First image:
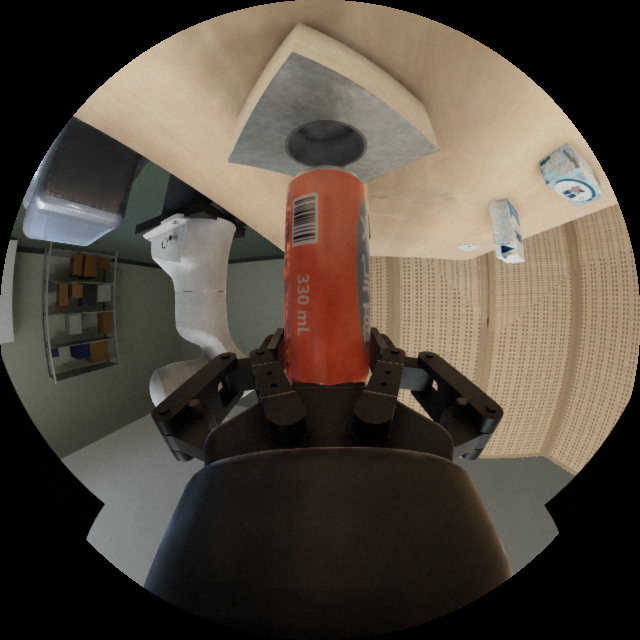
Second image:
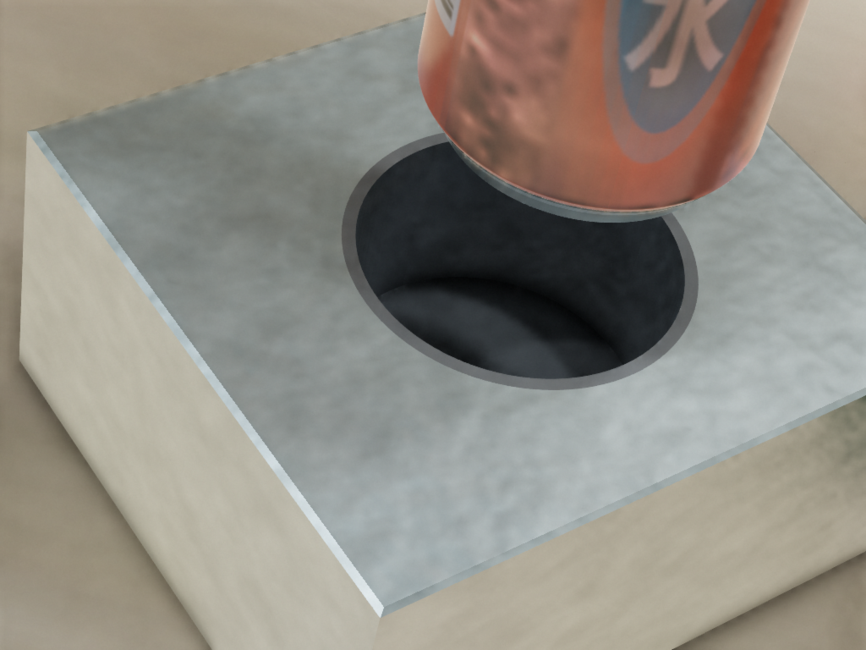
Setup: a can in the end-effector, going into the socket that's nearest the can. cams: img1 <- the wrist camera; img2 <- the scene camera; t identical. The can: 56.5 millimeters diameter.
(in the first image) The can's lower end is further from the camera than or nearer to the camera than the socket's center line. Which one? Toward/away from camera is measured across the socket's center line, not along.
further
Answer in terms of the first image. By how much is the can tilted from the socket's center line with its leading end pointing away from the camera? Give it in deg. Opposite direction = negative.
0.8
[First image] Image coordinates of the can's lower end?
(326, 183)
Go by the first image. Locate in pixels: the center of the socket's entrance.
(326, 147)
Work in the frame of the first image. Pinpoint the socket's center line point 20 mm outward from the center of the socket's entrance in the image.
(326, 166)
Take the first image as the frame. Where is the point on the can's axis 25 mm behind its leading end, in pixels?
(326, 212)
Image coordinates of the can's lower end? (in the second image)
(582, 120)
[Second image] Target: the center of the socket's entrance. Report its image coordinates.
(521, 252)
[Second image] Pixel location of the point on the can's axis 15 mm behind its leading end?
(601, 49)
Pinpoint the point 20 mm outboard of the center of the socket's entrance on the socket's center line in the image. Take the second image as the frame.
(544, 168)
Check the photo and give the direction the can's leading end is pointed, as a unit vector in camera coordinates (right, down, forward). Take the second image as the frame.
[-0.15, 0.67, 0.72]
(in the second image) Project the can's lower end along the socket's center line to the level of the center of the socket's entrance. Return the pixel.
(541, 261)
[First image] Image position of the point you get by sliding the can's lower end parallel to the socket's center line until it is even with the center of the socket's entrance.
(325, 150)
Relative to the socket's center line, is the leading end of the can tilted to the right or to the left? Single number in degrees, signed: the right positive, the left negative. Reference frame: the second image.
0.8
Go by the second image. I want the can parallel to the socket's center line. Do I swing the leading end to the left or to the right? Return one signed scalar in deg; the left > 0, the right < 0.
0.8
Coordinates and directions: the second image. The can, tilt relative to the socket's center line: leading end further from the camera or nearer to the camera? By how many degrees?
0.1° further
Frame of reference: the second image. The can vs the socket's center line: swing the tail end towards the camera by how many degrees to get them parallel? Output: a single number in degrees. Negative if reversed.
-0.1
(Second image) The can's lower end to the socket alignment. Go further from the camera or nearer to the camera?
further
